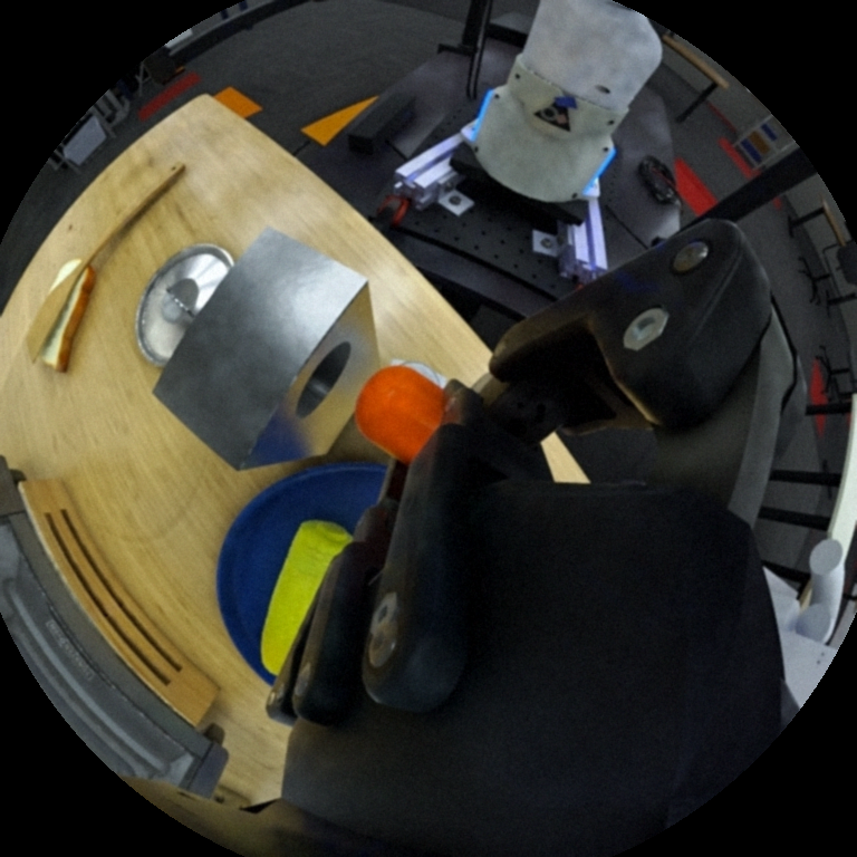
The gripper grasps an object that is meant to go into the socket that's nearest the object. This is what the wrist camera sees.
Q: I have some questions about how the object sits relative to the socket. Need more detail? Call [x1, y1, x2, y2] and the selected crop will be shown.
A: [260, 280, 470, 490]
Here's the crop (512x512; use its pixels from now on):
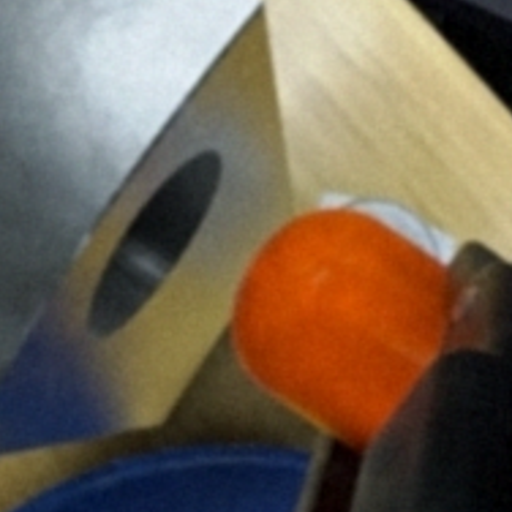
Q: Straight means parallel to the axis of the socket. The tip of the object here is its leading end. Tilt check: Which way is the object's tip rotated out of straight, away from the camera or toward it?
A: The tip is rotated 2° toward the camera.
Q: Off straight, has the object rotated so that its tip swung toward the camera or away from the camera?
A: Toward the camera
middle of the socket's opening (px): x=157, y=245
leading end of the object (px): x=254, y=259
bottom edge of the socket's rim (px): x=97, y=338
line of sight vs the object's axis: 82 degrees
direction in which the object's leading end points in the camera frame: [-0.83, -0.56, -0.10]
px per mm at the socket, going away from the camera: 1.7
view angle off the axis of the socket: 74 degrees
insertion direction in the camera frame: [-0.83, -0.55, -0.07]
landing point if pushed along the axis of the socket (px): x=177, y=208
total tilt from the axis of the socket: 2 degrees
